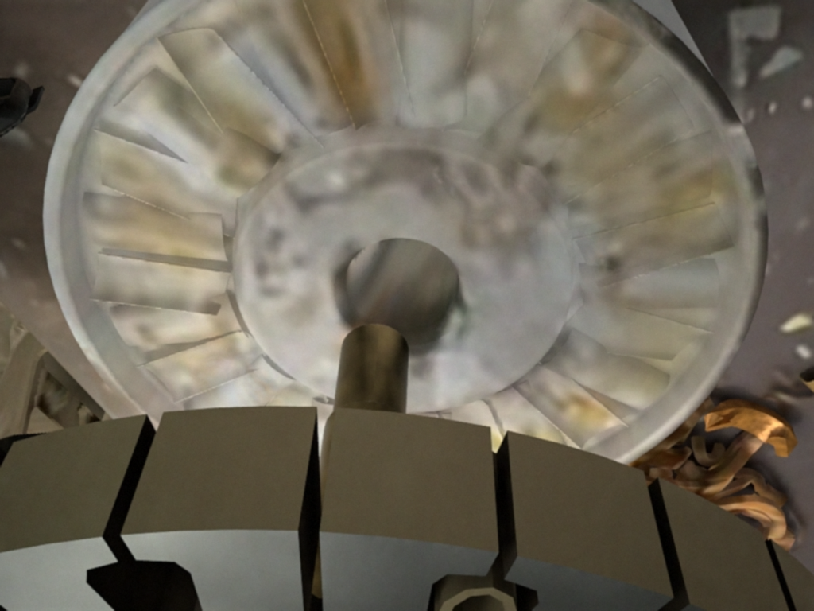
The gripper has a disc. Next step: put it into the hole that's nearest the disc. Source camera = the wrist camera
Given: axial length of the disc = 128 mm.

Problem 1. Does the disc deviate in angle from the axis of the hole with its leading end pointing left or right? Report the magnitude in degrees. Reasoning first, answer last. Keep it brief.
Leading end at x=375, y=349
50 mm back along its center line: x=355, y=570
If it were straight, that would be at x=352, y=571
The difference has a component of 3.3 px right
At about 6.68 px/mm, that's 3.3 / 6.68 = 0.5 mm
Its back end leans asin(0.5 / 50) = 1° that way, so its leading end points left
Answer: 1 degree left

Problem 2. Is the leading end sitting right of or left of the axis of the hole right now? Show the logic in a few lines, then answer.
Leading end at x=375, y=349, hole at x=401, y=294
Gap along the axis ≈ 3.3 mm
Pushed straight in, it lands at x=376, y=338
Its miss has a component of 21.3 px left
Scale that way ≈ 5.17 px/mm
Offset = 21.3 / 5.17 = 4.1 mm
Answer: Left

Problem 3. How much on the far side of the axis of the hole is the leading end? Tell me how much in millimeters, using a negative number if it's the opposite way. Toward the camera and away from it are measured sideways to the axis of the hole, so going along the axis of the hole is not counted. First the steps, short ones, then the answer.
Leading end at x=375, y=349, hole at x=401, y=294
Gap along the axis ≈ 3.3 mm
Pushed straight in, it lands at x=376, y=338
Its miss has a component of 45.2 px away from the camera
Scale that way ≈ 3.98 px/mm
Offset = 45.2 / 3.98 = 11.4 mm
Answer: 11.4

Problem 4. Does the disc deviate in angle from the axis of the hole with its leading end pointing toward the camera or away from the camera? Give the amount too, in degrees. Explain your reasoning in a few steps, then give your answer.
If it were straight, the disc would be seen about 42° from end-on
It's seen about 41° from end-on
Its back end leans 42 - 41 = 1° toward the camera, so its leading end points away from the camera
Answer: 1 degree away

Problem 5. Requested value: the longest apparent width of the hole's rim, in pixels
133

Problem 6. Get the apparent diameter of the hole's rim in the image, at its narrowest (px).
104

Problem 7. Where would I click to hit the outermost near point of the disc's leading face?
x=377, y=323

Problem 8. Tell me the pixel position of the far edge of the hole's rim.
x=396, y=344

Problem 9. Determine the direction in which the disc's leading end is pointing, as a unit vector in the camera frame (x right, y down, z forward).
[0.03, -0.62, 0.78]
